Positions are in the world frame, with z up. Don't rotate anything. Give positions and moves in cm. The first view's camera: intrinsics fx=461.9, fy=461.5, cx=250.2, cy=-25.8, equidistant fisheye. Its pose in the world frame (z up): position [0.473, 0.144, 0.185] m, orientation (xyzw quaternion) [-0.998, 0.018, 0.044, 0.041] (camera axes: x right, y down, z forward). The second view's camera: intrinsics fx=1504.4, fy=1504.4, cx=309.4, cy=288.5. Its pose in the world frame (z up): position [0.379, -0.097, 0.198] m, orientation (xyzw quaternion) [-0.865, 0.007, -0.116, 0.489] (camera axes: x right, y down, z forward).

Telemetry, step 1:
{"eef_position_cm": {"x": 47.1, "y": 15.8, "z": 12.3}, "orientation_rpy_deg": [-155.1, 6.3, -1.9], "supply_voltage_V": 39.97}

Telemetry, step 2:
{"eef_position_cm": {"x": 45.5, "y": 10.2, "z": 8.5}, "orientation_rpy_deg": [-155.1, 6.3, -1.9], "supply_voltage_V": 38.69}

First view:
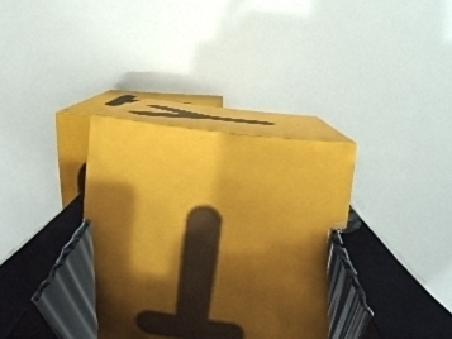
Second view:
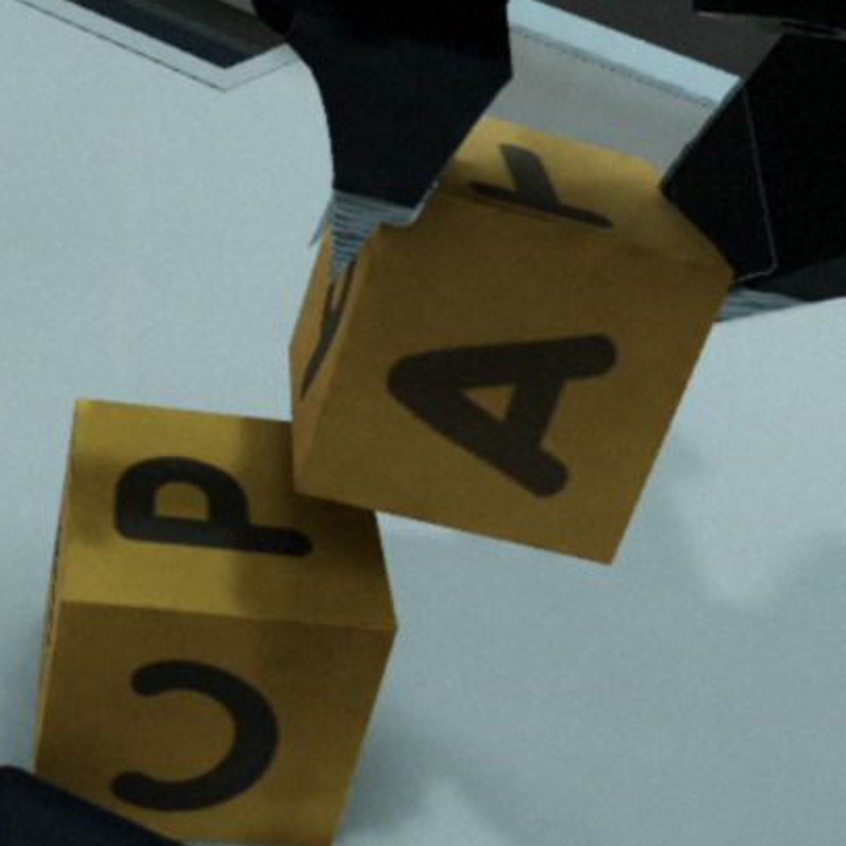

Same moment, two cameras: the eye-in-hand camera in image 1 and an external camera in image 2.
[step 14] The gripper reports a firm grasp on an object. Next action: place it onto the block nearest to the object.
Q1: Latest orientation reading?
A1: [-155.1, 6.3, -1.9]
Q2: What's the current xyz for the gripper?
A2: {"x": 45.5, "y": 10.2, "z": 8.5}
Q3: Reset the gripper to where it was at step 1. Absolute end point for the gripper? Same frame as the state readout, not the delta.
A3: {"x": 47.1, "y": 15.8, "z": 12.3}
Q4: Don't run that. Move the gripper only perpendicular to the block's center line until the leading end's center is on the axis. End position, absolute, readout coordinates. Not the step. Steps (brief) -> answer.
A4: Now at {"x": 45.5, "y": 10.2, "z": 8.5}
Move by {"x": -3.3, "y": -0.6, "z": 0.0}
x: 45.5 - 3.3 = 42.2
y: 10.2 - 0.6 = 9.6
z: 8.5 + 0.0 = 8.5
Answer: {"x": 42.2, "y": 9.6, "z": 8.5}
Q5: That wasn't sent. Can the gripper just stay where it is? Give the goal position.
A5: {"x": 45.5, "y": 10.2, "z": 8.5}
